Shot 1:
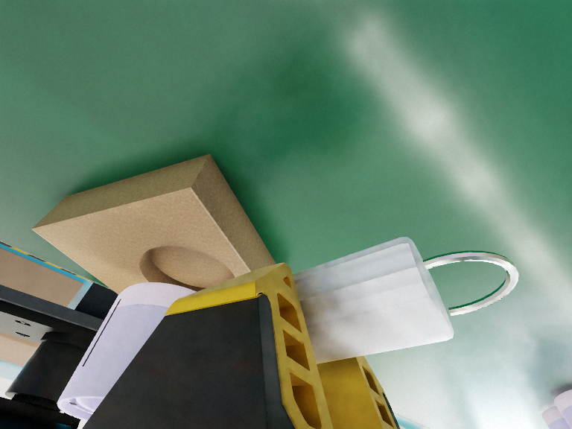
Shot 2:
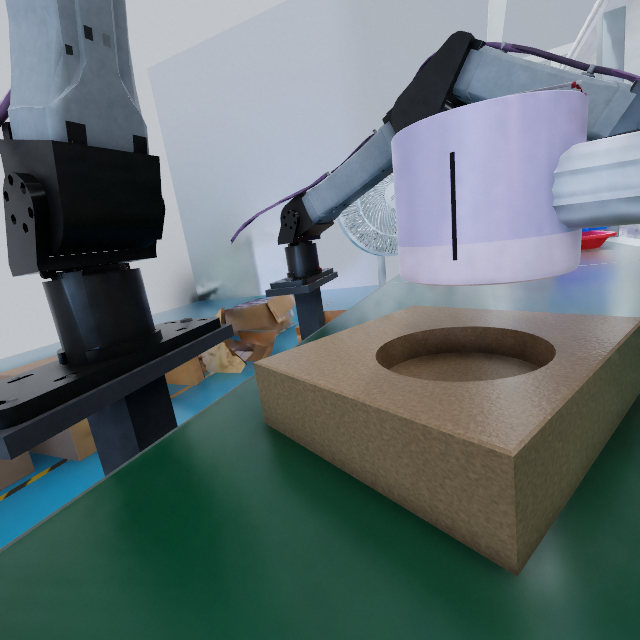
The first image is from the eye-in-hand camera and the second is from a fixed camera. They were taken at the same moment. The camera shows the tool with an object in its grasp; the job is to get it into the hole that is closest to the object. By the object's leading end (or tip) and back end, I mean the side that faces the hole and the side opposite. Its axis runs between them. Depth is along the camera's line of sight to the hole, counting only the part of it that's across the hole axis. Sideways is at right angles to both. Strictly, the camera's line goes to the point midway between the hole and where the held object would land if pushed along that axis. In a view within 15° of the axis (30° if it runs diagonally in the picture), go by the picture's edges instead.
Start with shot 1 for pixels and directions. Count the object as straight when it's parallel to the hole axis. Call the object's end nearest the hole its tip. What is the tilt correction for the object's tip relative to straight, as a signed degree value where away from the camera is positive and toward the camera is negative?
-2°

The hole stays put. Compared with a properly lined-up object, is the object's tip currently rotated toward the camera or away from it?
The tip is rotated 2° away from the camera.

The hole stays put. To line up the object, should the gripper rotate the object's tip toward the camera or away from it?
Rotate the tip 2° toward the camera.

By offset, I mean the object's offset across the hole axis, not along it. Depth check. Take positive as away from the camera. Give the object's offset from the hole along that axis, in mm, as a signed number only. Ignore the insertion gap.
-11.2

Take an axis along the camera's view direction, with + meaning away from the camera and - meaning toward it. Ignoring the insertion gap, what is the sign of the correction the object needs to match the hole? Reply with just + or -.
+

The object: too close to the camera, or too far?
Too close
